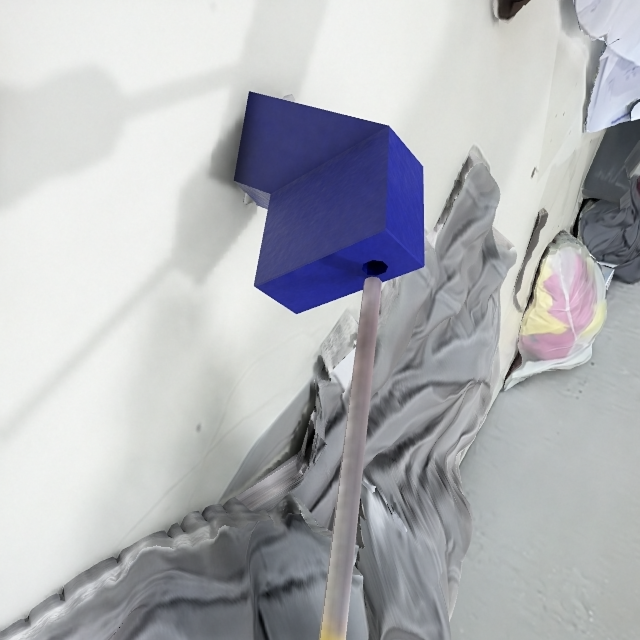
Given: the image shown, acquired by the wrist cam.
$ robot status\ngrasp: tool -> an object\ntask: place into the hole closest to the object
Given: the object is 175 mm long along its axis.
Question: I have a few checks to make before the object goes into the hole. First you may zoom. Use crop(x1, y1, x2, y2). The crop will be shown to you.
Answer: crop(290, 240, 430, 380)
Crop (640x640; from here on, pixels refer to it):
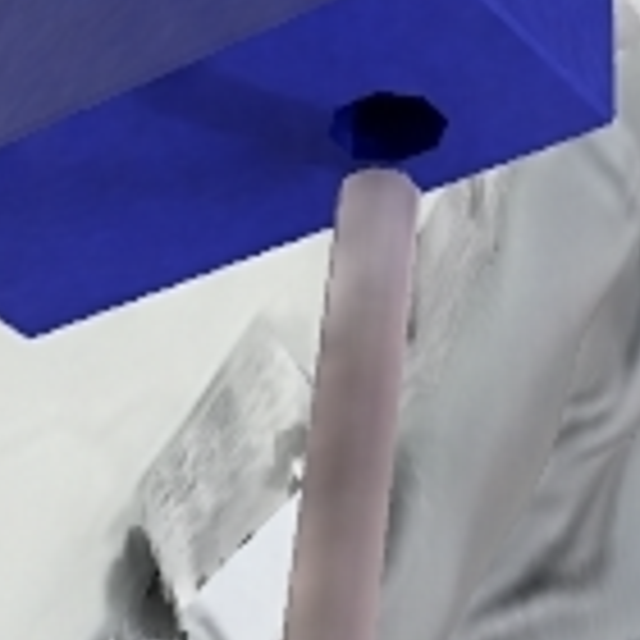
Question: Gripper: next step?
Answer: Tilt the object's back end 3.7 degrees to the right and 4.6 degrees away from the viewer, pivoting on its leading end. Move the object 2.2 mm toward the viewer. Then guide it straight in.
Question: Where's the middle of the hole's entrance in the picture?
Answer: [387, 128]
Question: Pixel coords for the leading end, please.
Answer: [379, 193]
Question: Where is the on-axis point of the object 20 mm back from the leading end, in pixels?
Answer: [339, 489]
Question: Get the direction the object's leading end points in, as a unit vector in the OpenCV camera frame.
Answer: [0.16, -0.81, 0.56]
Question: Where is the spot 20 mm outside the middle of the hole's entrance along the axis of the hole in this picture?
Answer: [373, 436]
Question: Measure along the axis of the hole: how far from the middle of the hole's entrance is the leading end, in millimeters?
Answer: 3.0 mm
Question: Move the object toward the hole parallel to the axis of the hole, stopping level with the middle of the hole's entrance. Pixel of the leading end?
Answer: [381, 151]
